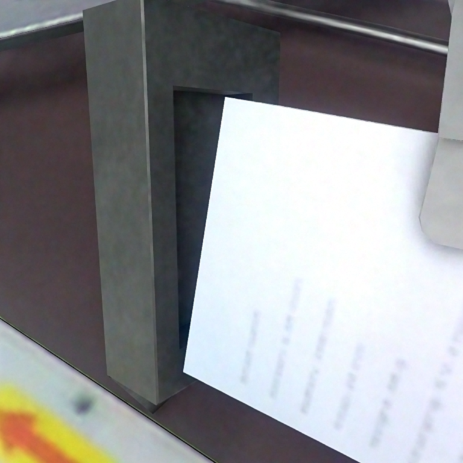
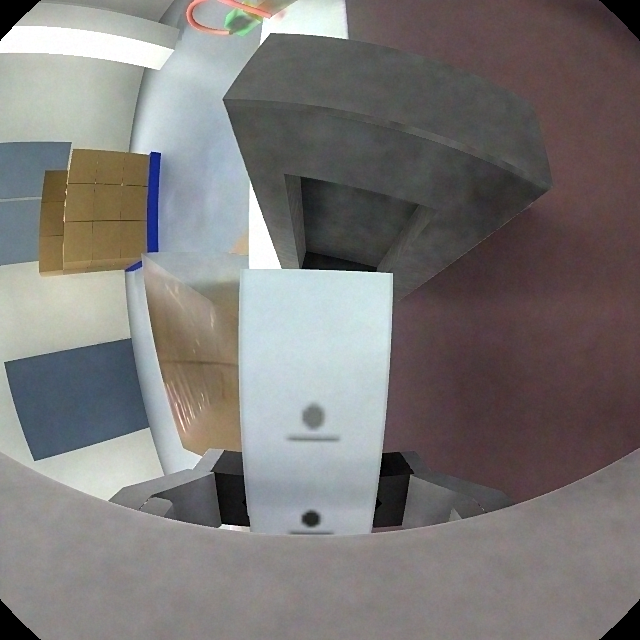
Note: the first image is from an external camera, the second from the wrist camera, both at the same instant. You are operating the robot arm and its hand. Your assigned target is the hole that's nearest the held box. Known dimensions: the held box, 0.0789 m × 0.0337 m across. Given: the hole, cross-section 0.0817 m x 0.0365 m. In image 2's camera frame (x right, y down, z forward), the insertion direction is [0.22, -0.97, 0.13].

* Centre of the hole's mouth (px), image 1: (216, 217)
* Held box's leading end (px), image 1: (232, 235)
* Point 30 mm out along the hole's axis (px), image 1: (293, 231)
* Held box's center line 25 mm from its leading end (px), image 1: (309, 261)
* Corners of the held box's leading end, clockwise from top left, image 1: (225, 96), (279, 105), (237, 329), (183, 371)
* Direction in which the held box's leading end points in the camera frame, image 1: [-0.86, -0.28, 0.43]
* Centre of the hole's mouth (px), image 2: (345, 251)
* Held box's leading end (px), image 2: (314, 284)
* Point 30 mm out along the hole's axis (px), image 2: (326, 334)
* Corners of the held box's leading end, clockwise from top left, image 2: (240, 268), (393, 273), (348, 292), (278, 290)
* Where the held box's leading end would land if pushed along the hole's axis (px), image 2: (323, 249)
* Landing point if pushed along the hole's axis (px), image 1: (200, 229)
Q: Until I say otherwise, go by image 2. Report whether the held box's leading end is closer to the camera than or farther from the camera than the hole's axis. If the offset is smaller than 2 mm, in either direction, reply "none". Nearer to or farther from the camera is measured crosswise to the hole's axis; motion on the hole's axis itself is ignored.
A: Farther
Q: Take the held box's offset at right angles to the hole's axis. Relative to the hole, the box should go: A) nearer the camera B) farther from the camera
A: A
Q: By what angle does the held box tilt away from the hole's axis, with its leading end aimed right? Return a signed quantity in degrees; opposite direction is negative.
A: -11
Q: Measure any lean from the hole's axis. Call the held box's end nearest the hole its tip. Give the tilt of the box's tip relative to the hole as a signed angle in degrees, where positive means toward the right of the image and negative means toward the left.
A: -11°
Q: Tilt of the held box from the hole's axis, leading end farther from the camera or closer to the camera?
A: Closer
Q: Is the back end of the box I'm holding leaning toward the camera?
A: No.
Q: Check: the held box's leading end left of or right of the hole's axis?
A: Left
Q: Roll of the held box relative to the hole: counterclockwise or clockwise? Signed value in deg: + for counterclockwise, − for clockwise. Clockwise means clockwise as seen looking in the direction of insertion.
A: -2
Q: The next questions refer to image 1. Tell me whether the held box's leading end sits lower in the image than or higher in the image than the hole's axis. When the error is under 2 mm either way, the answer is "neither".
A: Lower
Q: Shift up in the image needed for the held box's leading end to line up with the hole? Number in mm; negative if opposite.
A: 4.7
